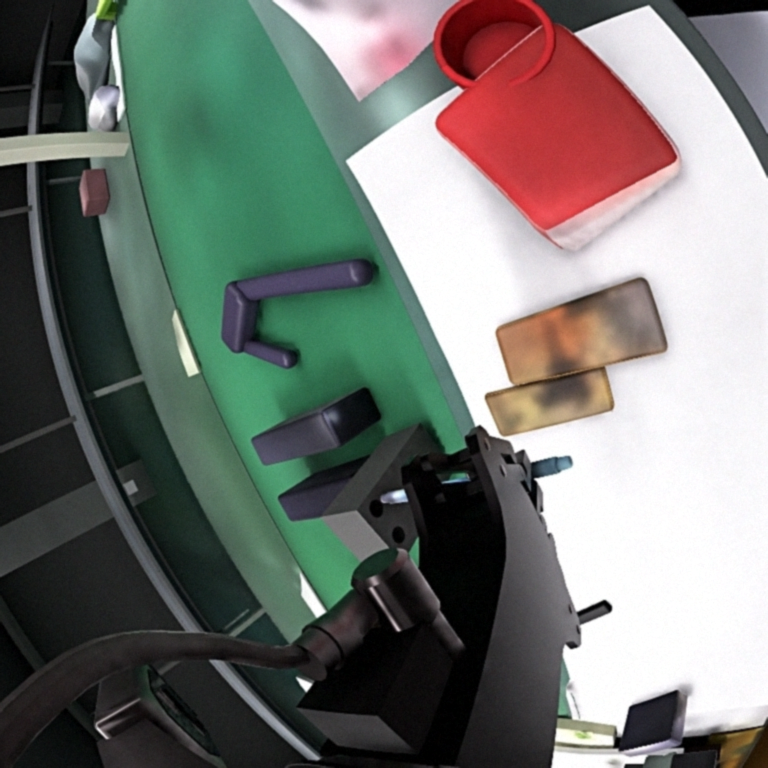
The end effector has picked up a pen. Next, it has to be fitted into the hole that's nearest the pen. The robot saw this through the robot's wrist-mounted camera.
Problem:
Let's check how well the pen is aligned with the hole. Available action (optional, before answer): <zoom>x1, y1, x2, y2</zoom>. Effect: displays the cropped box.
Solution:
<zoom>320, 440, 420, 540</zoom>
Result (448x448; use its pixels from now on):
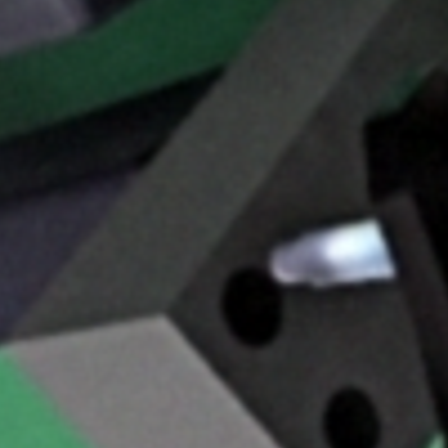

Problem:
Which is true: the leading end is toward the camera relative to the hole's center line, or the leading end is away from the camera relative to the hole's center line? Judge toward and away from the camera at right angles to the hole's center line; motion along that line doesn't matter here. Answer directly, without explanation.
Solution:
Away

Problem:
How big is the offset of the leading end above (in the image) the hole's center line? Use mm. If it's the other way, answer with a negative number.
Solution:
5.6

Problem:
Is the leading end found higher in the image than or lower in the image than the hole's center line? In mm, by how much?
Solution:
5.6 mm higher
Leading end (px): [285, 262]
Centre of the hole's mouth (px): [252, 307]
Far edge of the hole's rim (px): [282, 300]
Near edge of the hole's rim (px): [221, 314]
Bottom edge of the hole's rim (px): [261, 347]
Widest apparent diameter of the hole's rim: 82 px
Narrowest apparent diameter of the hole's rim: 61 px
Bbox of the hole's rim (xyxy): [221, 267, 283, 348]
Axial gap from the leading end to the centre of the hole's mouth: 4.4 mm
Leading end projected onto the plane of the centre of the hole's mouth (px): [266, 267]
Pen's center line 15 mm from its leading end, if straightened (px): [356, 246]
